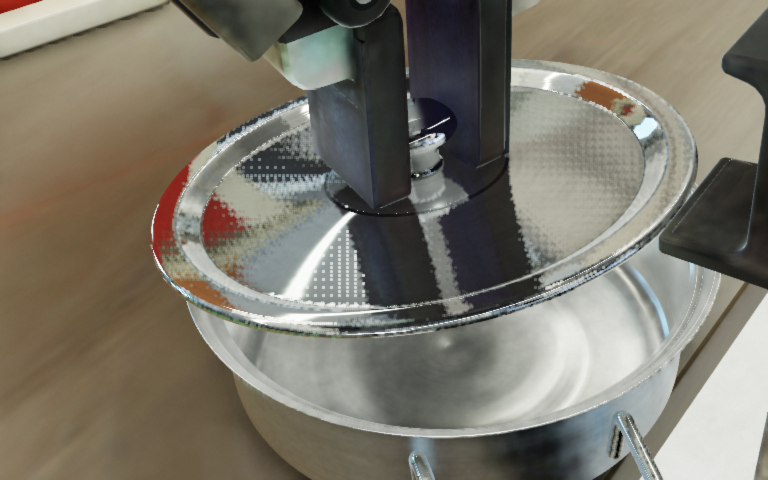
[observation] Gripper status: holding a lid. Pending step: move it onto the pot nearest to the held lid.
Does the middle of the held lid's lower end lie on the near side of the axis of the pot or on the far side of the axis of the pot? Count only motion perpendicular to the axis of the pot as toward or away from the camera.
far side
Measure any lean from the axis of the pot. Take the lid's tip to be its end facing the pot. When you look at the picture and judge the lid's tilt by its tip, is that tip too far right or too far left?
The tip is too far right.
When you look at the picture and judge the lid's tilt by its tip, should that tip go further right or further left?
The tip should go further left.
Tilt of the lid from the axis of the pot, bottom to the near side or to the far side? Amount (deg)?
8° to the near side
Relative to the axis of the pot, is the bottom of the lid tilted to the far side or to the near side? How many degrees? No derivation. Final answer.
8° to the near side
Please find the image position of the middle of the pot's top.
(447, 233)
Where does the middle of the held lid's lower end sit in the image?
(418, 181)
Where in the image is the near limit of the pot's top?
(462, 437)
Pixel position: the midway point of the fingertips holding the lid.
(413, 158)
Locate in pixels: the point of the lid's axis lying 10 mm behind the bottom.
(409, 132)
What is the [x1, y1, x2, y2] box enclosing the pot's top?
[180, 92, 722, 436]
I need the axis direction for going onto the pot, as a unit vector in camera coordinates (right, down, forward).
[0.07, 0.78, 0.63]
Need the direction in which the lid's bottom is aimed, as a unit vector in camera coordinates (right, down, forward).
[0.18, 0.85, 0.50]
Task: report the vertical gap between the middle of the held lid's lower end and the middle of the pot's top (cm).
1.08
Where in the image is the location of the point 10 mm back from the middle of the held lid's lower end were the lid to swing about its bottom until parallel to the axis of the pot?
(415, 136)
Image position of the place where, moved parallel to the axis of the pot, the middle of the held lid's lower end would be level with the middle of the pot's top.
(421, 228)
